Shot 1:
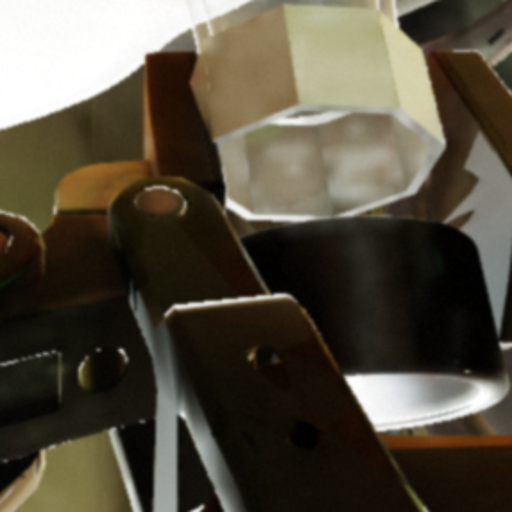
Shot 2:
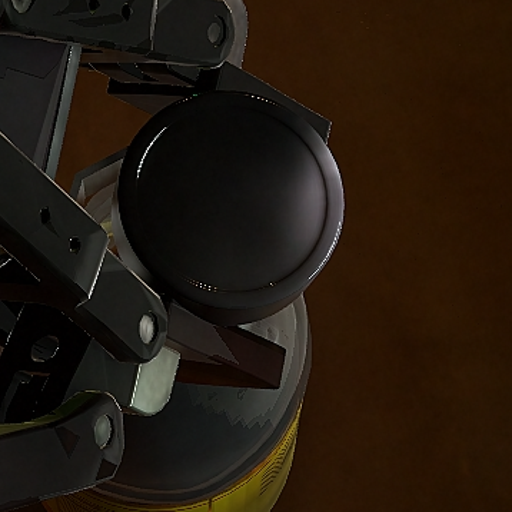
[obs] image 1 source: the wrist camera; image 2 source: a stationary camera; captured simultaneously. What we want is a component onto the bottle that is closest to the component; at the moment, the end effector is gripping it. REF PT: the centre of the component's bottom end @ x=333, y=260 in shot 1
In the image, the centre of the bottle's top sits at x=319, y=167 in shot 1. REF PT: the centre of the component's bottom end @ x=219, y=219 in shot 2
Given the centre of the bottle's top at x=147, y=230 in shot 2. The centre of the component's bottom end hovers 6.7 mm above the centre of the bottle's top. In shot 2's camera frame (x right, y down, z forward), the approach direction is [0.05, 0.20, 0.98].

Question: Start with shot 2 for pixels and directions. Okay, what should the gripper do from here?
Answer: Tilt the component's tail end 7.1° to the left, pivoting on its leading end. Shift the component 11.8 mm to the left. Then slide it straight on.
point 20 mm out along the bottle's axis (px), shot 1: x=346, y=331
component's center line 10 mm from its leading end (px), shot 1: x=345, y=344
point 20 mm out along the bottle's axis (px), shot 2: x=144, y=203
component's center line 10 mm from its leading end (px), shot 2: x=227, y=207
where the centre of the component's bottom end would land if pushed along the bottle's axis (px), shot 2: x=219, y=228
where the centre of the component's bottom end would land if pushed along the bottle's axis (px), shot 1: x=325, y=210
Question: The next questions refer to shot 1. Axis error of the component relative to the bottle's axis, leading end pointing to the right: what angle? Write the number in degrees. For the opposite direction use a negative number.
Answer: +1.4
